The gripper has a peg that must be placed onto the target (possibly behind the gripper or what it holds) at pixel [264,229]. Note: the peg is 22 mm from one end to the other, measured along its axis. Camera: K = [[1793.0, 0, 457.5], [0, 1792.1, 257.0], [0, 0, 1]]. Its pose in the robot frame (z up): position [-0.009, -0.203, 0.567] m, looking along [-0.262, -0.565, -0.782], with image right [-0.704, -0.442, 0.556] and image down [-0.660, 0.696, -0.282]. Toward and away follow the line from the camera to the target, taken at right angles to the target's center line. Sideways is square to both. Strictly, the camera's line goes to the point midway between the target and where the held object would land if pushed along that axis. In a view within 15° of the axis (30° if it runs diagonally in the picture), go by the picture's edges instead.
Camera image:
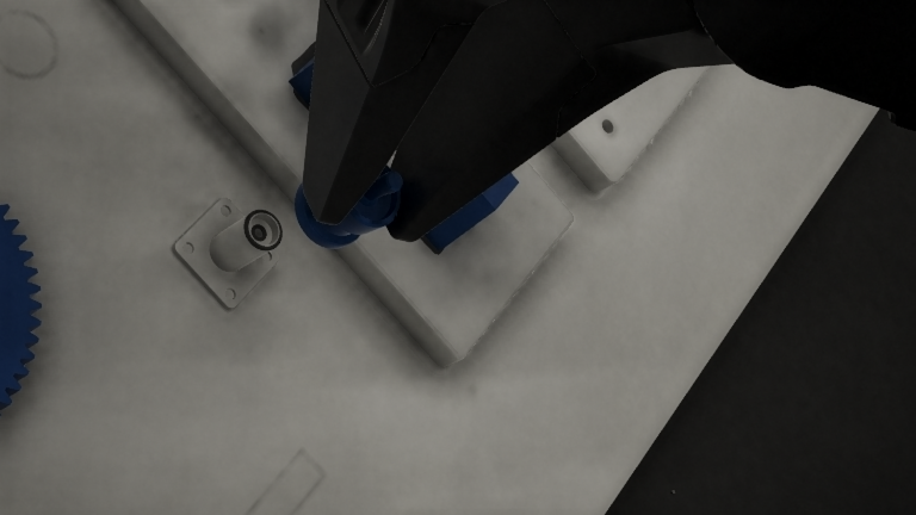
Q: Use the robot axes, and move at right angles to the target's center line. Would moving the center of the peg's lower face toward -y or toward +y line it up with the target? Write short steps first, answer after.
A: Move toward the bottom of the picture ≈ -3.2 mm, along [-0.95, 0.32, 0.00]
Move away from the viewer ≈ 2.9 mm, along [-0.32, -0.95, 0.00]
y: -3.2 × 0.32 + 2.9 × -0.95 = -3.8 mm
Final answer: -y

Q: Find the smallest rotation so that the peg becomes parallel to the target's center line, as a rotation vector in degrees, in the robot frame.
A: [1, 4, 0]

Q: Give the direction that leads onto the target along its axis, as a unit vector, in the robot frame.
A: [0.00, 0.00, -1.00]

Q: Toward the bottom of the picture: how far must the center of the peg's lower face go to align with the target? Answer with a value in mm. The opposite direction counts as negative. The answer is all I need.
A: -3.2

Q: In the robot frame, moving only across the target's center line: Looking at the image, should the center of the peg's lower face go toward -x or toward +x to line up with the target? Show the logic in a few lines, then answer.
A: Move toward the bottom of the picture ≈ -3.2 mm, along [-0.95, 0.32, 0.00]
Move away from the viewer ≈ 2.9 mm, along [-0.32, -0.95, 0.00]
x: -3.2 × -0.95 + 2.9 × -0.32 = 2.1 mm
Final answer: +x

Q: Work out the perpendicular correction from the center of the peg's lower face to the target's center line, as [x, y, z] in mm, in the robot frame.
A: [2.1, -3.8, 0.0]

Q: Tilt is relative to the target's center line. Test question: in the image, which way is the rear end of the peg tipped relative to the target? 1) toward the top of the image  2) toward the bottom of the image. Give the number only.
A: 2

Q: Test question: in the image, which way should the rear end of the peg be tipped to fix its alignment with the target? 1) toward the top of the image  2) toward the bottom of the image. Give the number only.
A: 1

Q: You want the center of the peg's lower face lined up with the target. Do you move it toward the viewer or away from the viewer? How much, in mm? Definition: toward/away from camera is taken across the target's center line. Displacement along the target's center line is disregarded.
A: 2.9 mm away

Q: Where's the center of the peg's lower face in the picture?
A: (326, 211)

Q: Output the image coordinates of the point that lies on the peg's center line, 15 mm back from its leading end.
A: (372, 190)

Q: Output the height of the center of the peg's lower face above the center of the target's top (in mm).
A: 24.9

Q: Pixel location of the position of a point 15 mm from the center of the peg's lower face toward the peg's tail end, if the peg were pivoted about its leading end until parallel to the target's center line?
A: (368, 185)

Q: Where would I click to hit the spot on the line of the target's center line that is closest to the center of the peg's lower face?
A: (328, 189)

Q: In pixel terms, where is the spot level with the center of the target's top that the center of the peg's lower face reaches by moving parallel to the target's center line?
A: (262, 250)
